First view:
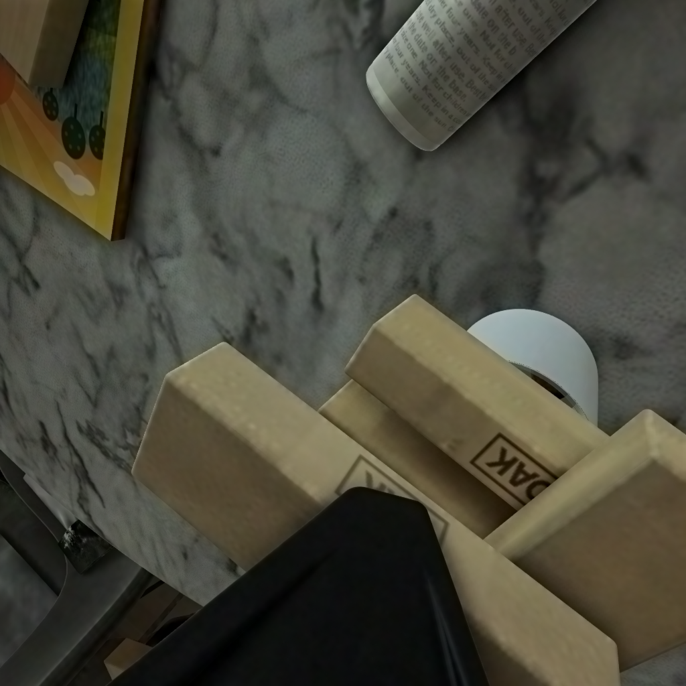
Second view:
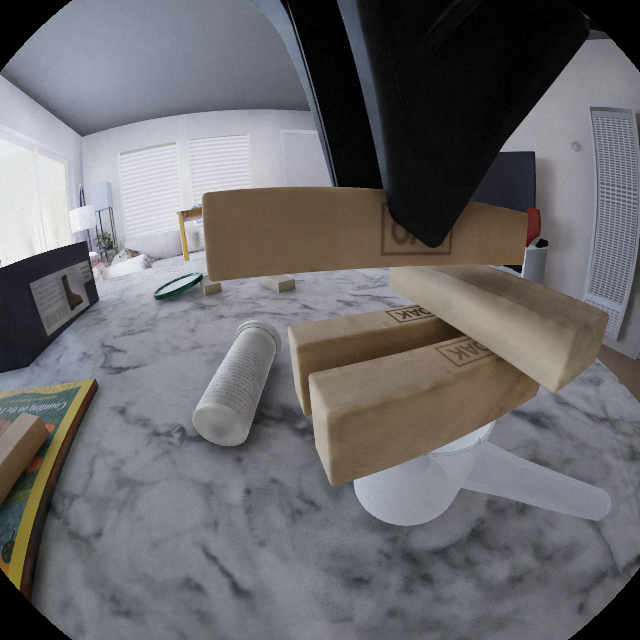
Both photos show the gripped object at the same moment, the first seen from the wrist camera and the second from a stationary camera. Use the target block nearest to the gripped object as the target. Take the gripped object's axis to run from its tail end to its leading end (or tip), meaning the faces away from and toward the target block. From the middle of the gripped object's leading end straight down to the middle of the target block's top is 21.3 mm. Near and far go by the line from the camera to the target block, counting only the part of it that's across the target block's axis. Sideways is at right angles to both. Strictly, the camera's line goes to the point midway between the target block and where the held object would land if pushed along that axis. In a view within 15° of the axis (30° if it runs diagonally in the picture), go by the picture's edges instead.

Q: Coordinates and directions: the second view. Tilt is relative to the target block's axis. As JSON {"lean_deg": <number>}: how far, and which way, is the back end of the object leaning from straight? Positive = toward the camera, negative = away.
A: {"lean_deg": -2}
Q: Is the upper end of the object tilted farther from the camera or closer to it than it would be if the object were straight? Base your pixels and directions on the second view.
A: farther
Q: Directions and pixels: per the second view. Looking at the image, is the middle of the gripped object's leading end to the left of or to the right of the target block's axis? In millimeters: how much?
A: right, 6 mm
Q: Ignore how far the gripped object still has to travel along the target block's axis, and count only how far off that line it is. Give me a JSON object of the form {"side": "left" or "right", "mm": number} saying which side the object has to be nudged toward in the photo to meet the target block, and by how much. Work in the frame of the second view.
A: {"side": "left", "mm": 6}
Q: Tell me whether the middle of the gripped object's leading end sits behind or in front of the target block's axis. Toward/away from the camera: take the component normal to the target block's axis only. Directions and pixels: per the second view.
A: in front
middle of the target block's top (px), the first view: (444, 417)
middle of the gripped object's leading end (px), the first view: (370, 521)
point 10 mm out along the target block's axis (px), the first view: (428, 443)
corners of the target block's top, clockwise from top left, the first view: (373, 321), (567, 469), (514, 512), (340, 373)
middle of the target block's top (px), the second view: (364, 321)
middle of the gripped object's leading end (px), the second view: (386, 256)
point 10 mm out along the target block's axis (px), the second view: (364, 289)
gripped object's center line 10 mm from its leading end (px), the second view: (387, 213)
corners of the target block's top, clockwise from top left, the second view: (286, 324), (413, 303), (439, 319), (296, 347)
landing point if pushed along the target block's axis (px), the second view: (384, 339)
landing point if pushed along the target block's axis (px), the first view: (412, 454)
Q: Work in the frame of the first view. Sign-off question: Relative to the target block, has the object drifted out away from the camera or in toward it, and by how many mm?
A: Out away from the camera, 12 mm
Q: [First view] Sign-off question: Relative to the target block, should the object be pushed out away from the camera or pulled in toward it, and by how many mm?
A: In toward the camera, 12 mm
